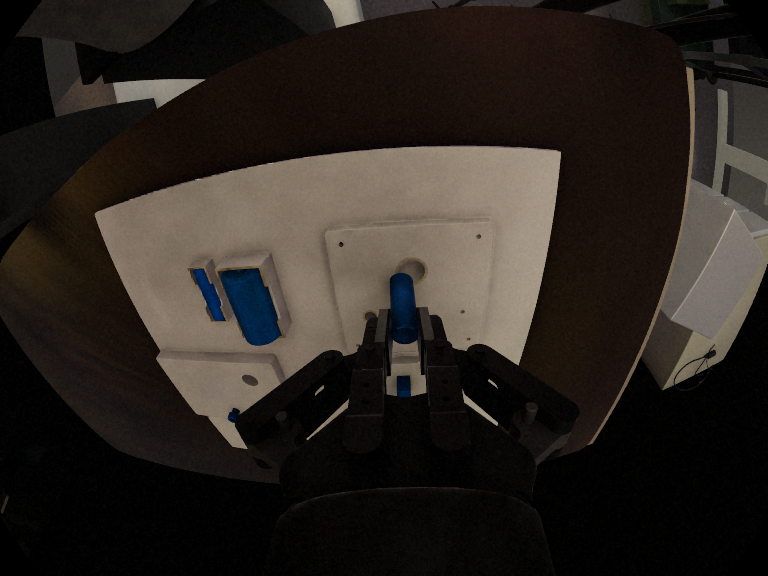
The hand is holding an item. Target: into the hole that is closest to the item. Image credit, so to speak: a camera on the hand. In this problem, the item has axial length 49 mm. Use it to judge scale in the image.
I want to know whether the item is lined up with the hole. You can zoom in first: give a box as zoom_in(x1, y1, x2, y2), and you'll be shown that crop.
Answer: zoom_in(330, 250, 450, 370)
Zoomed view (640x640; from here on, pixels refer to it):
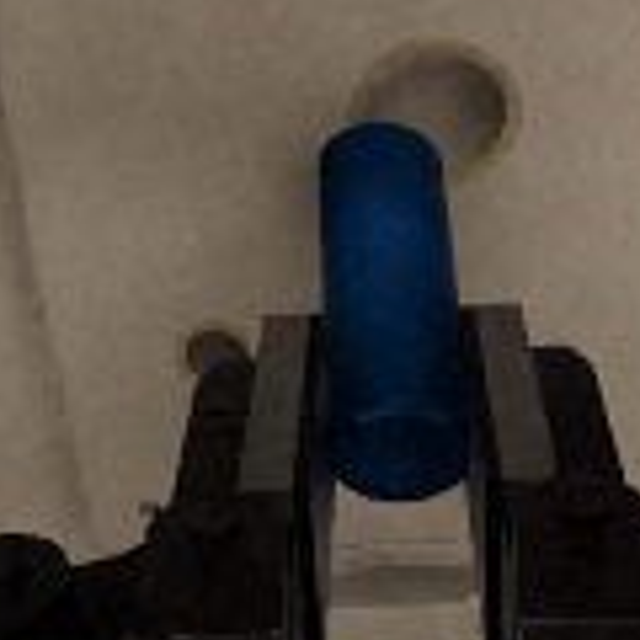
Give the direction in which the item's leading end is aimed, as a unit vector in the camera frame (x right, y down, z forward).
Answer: [-0.01, -0.66, 0.76]
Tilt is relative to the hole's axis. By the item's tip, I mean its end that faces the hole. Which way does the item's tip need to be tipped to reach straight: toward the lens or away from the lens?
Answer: Away from the lens, by 7°.
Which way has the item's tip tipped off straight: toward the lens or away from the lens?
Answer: Toward the lens, by 7°.
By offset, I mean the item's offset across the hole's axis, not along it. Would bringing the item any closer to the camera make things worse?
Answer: No
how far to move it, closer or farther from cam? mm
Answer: closer, 5.2 mm
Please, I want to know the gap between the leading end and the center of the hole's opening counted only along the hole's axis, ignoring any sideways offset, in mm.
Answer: 2.7 mm
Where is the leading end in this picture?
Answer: (379, 165)
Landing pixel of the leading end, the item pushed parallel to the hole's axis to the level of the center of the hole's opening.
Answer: (379, 153)
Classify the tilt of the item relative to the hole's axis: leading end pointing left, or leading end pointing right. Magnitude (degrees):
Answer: Left, 1 degree
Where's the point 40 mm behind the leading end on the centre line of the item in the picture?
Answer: (397, 398)
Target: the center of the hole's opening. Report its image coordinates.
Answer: (435, 114)
